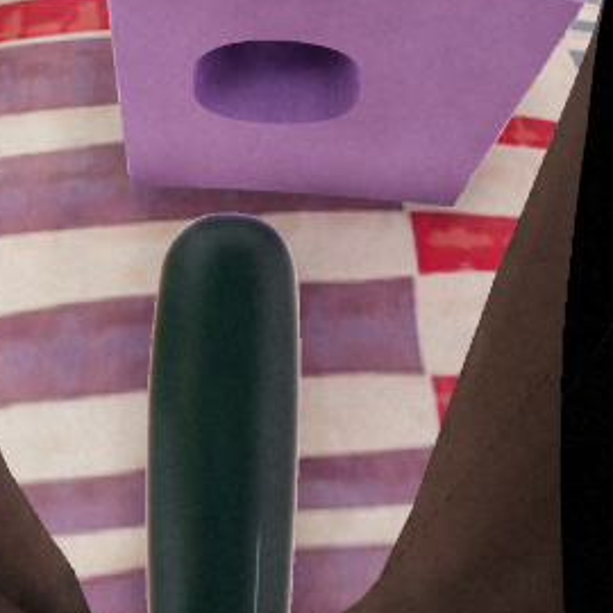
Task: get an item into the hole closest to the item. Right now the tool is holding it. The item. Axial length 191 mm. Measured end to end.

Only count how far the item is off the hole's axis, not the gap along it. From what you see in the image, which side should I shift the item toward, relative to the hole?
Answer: The right

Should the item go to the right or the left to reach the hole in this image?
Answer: The right
